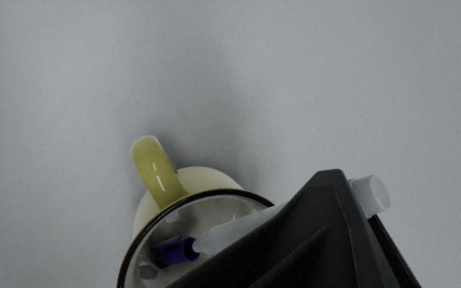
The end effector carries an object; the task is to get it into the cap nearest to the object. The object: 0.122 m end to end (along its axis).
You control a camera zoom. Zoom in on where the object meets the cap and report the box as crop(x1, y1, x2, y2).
crop(140, 188, 240, 288)
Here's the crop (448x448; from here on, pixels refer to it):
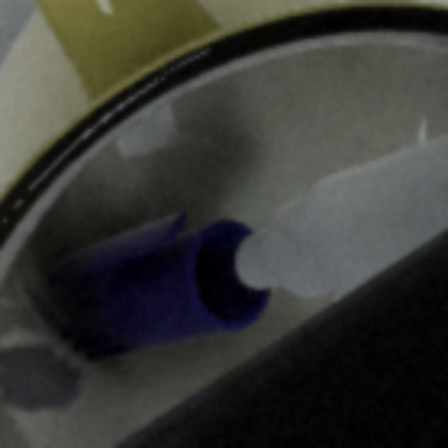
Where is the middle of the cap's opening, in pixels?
(231, 274)
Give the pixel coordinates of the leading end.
(229, 270)
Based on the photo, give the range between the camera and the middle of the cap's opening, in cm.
19.0 cm
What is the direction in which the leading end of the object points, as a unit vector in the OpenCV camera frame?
[-0.63, 0.42, 0.66]
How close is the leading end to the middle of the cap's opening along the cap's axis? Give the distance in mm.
6 mm
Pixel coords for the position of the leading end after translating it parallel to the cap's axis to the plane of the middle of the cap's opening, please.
(207, 276)
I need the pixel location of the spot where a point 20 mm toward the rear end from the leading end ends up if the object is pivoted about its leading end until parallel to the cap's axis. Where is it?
(317, 245)
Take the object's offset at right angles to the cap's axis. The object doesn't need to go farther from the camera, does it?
Yes, it does.
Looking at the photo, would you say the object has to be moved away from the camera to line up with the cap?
Yes
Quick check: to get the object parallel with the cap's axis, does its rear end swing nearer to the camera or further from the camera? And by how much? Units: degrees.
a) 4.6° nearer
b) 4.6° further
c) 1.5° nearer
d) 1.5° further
b
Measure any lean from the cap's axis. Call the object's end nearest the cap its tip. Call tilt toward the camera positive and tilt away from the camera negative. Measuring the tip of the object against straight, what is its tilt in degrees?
-4.6°
